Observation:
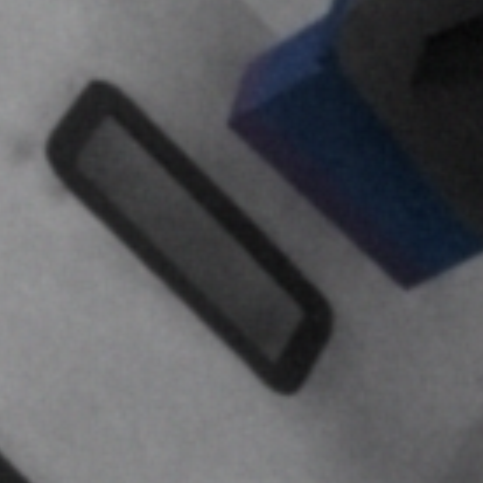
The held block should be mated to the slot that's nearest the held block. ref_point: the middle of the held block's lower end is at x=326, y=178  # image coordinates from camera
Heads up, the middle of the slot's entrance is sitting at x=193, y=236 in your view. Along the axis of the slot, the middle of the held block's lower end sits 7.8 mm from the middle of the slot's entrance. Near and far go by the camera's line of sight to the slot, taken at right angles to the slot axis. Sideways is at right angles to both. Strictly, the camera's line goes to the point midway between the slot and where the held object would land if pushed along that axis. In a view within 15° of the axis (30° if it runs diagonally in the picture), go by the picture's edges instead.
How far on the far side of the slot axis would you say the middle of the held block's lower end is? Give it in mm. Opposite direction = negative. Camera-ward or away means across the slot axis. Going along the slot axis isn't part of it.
5.5
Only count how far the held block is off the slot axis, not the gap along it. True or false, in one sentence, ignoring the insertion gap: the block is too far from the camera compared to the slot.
True, it is too far from the camera.
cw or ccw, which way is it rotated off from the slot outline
ccw
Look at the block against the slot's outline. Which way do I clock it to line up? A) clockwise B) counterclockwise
A
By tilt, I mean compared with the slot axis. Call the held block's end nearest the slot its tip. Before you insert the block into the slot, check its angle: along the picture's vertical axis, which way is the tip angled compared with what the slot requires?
Up
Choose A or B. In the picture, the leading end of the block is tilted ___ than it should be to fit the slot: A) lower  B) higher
B
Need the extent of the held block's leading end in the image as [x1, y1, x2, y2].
[224, 61, 424, 293]
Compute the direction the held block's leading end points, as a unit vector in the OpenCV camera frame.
[-0.68, 0.40, 0.61]
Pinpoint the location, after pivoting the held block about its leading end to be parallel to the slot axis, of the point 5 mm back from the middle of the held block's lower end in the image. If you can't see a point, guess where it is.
x=375, y=140
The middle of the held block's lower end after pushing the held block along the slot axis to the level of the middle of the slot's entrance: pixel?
x=252, y=234
